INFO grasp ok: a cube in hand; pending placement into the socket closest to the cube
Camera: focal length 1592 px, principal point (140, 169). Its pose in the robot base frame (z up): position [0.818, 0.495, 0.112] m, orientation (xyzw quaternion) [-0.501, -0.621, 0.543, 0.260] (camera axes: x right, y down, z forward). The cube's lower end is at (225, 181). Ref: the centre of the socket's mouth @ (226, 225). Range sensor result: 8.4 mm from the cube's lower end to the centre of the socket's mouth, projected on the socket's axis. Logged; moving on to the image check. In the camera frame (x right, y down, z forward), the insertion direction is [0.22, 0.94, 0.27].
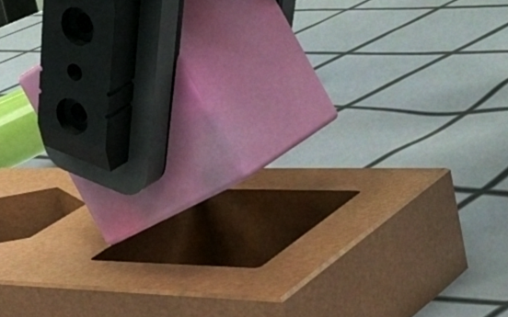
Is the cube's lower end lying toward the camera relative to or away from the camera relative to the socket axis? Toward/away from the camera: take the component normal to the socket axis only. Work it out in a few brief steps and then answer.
Bottom at (225, 181), socket at (226, 225)
Gap along the axis ≈ 8.4 mm
Pushed straight in, it lands at (234, 225)
Its miss has a component of 1.8 px toward the camera
Scale that way ≈ 1.77 px/mm
Offset = 1.8 / 1.77 = 1.0 mm
Answer: Toward
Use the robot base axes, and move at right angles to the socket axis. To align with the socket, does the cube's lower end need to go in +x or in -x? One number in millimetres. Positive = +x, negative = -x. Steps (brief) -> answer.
Move right ≈ -1.4 mm, along [-0.39, 0.92, 0.00]
Move away from the camera ≈ 1.0 mm, along [-0.92, -0.39, 0.00]
x: -1.4 × -0.39 + 1.0 × -0.92 = -0.4 mm
Answer: -0.4
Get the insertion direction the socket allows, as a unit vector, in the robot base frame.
[0.00, 0.00, -1.00]
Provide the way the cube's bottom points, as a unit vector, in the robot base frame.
[0.09, 0.35, -0.93]
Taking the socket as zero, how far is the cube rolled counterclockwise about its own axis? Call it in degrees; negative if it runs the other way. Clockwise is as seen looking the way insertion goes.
+2
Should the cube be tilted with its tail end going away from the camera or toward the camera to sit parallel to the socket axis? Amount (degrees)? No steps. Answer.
Toward, 13°
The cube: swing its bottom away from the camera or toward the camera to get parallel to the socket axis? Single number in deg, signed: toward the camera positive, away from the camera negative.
-13
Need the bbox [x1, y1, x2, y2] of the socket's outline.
[87, 188, 364, 268]
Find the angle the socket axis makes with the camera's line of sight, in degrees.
71°
